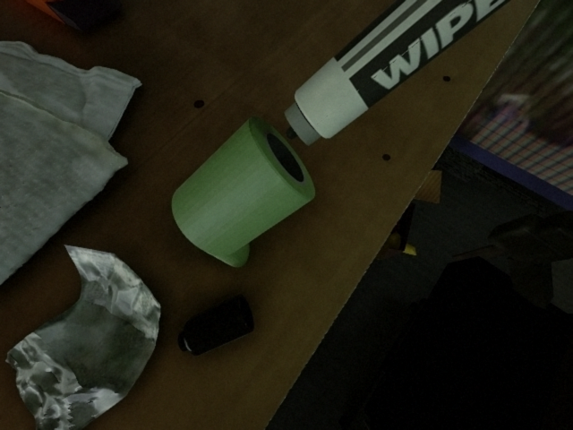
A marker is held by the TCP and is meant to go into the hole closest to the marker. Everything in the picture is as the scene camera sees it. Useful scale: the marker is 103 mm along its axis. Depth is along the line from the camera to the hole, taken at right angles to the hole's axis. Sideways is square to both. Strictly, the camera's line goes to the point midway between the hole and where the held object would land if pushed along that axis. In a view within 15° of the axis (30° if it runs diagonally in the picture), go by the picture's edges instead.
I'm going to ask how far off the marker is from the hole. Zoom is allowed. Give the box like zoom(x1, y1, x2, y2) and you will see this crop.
zoom(200, 0, 520, 320)
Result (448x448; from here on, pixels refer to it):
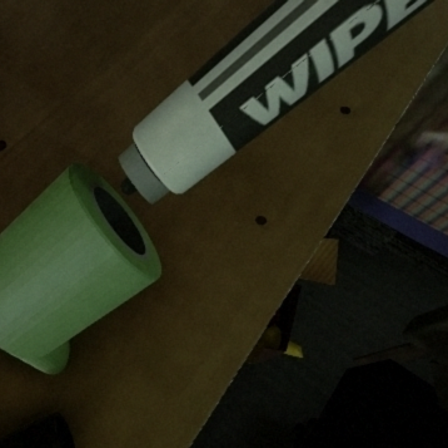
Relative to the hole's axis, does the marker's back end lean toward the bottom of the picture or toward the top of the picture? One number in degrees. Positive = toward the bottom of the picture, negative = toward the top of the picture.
0
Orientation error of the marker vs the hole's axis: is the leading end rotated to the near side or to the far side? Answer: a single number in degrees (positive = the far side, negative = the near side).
1
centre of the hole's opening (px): (121, 220)
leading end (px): (122, 192)
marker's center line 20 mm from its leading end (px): (194, 130)
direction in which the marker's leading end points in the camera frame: [-0.76, 0.50, 0.40]
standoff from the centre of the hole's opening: 4.7 mm
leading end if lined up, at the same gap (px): (135, 208)
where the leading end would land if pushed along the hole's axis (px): (107, 205)
